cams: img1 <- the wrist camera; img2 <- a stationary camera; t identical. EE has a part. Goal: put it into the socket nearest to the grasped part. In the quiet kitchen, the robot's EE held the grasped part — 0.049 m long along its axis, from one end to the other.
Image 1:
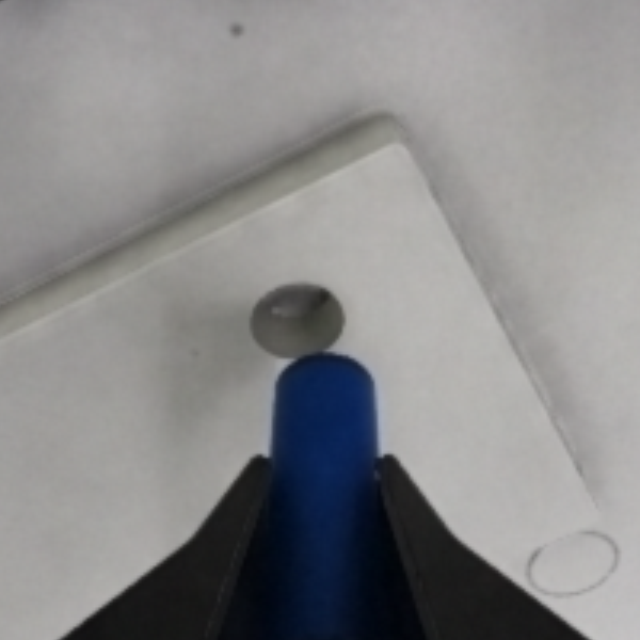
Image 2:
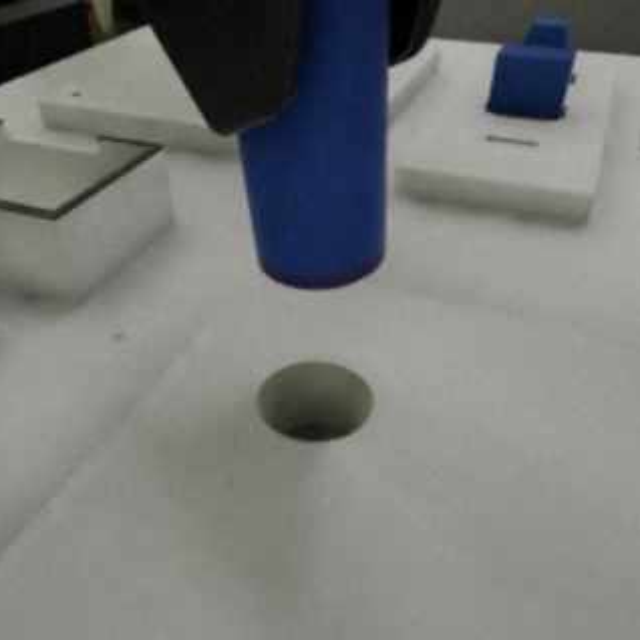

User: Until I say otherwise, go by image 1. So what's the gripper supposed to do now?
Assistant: Tilt the part's rear end 5 degrees right, pivoting on its leading end. Shift the part 3 mm left and 2 mm farther from the camera. Then guide it straight in.
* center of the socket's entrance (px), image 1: [297, 322]
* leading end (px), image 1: [325, 391]
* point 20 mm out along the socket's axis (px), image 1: [306, 397]
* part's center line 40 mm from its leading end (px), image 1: [325, 611]
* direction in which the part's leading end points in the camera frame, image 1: [-0.03, -0.48, 0.88]
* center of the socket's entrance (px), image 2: [315, 398]
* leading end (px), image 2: [321, 254]
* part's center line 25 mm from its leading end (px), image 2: [305, 32]
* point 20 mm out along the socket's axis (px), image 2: [315, 279]
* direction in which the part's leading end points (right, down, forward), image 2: [0.09, 0.68, 0.72]
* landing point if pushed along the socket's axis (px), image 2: [319, 381]
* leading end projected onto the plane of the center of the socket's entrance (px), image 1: [313, 311]
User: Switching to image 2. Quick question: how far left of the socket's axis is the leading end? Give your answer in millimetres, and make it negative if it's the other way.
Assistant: -1
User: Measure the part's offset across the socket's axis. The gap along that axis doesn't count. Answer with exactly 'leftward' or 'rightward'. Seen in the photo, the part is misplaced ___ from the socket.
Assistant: rightward
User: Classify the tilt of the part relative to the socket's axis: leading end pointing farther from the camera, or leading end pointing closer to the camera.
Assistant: farther
